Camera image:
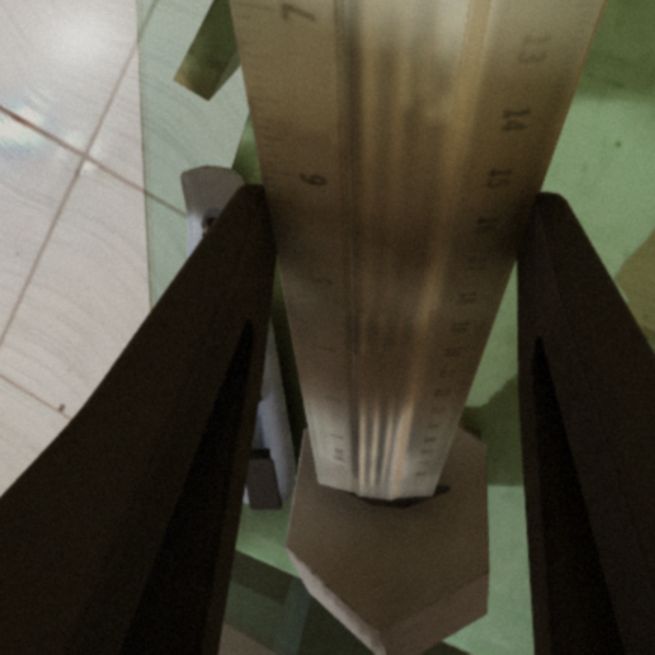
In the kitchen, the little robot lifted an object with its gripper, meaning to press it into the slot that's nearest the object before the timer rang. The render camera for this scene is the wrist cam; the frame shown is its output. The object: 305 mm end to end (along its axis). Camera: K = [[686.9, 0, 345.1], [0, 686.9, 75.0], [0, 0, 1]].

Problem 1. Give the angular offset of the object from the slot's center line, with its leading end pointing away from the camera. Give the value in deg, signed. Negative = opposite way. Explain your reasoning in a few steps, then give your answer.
If it were straight, the object would be seen about 19° from end-on
It's seen about 11° from end-on
Its back end leans 19 - 11 = 8° towards the camera, so its leading end points away from the camera
=> 8

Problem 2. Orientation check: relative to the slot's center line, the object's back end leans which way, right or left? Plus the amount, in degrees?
Right, 4°

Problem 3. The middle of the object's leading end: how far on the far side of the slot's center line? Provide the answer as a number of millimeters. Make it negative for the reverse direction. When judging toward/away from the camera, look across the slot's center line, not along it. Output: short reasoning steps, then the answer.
Leading end at (375, 492), slot at (388, 493)
Gap along the axis ≈ 16.0 mm
Pushed straight in, it lands at (380, 512)
Its miss has a component of 15.4 px towards the camera
Scale that way ≈ 3.81 px/mm
Offset = 15.4 / 3.81 = 4.0 mm
=> -4.0
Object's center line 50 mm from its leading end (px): (378, 440)
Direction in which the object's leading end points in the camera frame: [0.02, 0.67, 0.74]
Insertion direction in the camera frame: [0.12, 0.76, 0.64]
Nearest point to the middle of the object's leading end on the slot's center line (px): (384, 472)
